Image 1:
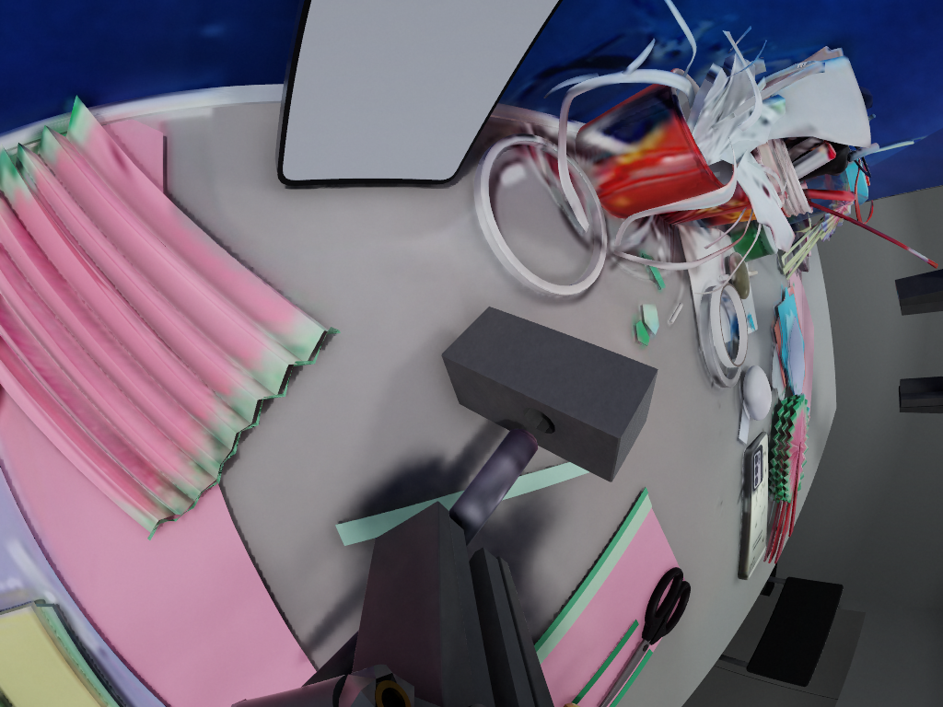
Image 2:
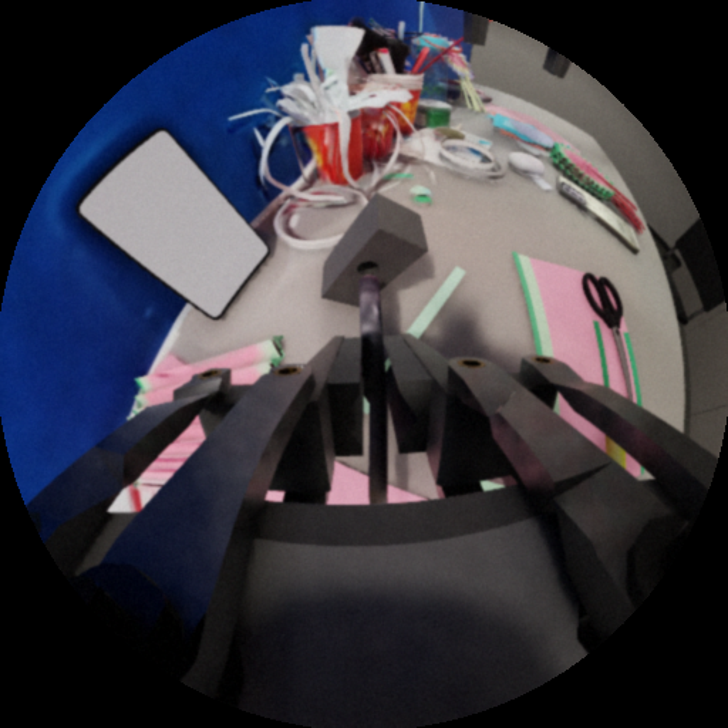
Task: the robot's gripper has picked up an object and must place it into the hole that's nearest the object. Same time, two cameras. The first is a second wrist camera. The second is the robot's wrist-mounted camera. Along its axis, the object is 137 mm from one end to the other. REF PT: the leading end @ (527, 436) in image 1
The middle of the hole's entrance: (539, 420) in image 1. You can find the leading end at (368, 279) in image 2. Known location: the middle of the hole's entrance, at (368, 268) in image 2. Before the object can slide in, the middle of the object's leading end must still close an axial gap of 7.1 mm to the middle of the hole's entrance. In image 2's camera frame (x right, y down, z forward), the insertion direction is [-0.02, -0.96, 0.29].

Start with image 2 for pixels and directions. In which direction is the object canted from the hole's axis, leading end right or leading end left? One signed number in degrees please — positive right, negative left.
-1
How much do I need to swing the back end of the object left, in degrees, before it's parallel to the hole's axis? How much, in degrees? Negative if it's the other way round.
+1
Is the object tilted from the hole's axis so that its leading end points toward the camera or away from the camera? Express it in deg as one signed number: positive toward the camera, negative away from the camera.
-1
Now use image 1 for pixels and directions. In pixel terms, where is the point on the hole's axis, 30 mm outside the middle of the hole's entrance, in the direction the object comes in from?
(485, 490)
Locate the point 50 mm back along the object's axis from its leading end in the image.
(431, 559)
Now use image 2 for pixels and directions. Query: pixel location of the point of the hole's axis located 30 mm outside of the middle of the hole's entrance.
(370, 316)
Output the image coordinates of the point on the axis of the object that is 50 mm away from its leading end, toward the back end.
(372, 368)
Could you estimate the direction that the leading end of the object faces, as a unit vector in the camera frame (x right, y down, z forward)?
[-0.03, -0.95, 0.31]
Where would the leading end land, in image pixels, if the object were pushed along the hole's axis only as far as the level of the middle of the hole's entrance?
(368, 269)
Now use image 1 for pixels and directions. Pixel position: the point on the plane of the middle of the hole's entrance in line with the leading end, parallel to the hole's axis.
(538, 420)
